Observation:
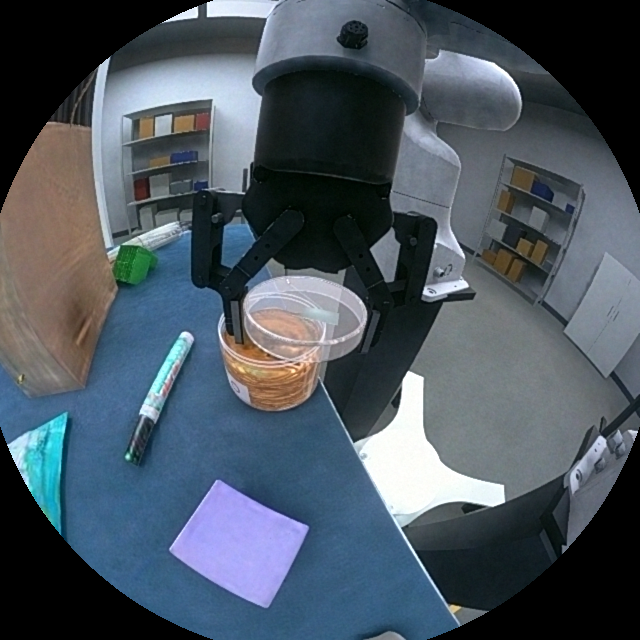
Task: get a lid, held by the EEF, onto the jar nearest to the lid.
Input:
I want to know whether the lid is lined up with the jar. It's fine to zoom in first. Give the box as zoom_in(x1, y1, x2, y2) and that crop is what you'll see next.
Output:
zoom_in(160, 210, 470, 520)
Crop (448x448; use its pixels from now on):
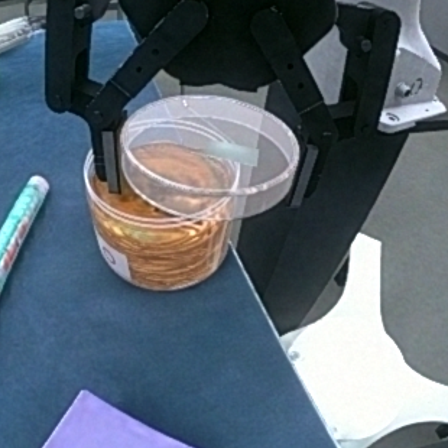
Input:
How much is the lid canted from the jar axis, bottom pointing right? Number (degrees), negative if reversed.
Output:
-1
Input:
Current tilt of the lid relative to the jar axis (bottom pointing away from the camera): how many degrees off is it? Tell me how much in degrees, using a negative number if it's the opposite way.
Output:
-3
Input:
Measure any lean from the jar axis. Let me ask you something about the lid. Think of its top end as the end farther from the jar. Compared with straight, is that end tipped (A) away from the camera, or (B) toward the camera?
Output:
A
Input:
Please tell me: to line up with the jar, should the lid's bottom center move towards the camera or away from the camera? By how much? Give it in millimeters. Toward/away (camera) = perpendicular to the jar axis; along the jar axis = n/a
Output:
Away, 6.4 mm
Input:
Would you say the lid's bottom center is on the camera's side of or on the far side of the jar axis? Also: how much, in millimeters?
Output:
Camera's side, 6.4 mm
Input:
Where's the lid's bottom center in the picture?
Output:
(208, 158)
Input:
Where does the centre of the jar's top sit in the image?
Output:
(161, 160)
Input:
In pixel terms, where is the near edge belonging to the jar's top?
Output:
(155, 221)
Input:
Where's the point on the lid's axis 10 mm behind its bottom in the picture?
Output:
(210, 141)
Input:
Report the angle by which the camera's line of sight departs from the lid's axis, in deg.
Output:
54°
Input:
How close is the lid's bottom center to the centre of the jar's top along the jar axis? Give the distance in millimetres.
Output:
7.3 mm
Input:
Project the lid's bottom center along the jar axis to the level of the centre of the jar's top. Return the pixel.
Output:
(207, 170)
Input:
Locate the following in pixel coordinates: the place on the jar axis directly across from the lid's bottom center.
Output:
(161, 149)
